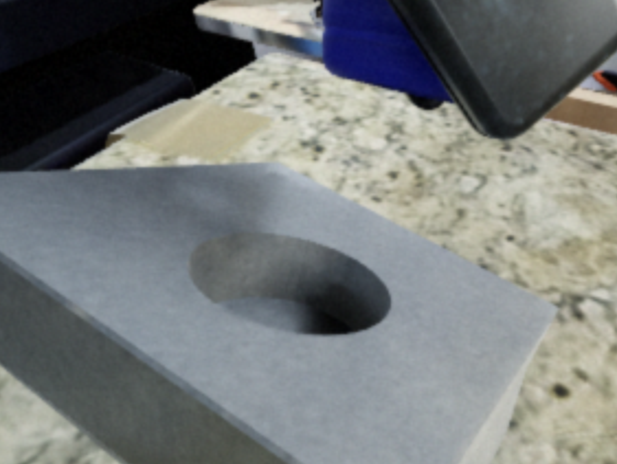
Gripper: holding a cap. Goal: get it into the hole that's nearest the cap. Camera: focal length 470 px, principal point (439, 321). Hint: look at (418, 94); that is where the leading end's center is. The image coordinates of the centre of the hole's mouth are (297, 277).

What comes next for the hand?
Tilt the cap's tail end 7.6 deg right and 6.1 deg toward the camera, pivoting on its leading end. Shift the cap 11.0 mm left and 10.9 mm toward the camera. Then guide it straight in.
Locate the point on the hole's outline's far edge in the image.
(312, 241)
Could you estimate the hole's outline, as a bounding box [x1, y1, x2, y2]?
[187, 232, 391, 335]
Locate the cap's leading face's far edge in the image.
(413, 95)
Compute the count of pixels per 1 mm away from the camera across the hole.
2.9
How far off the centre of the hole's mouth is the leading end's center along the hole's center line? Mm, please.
31.5 mm
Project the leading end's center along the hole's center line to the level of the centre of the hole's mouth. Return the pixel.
(366, 268)
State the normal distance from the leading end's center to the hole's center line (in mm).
15.5 mm
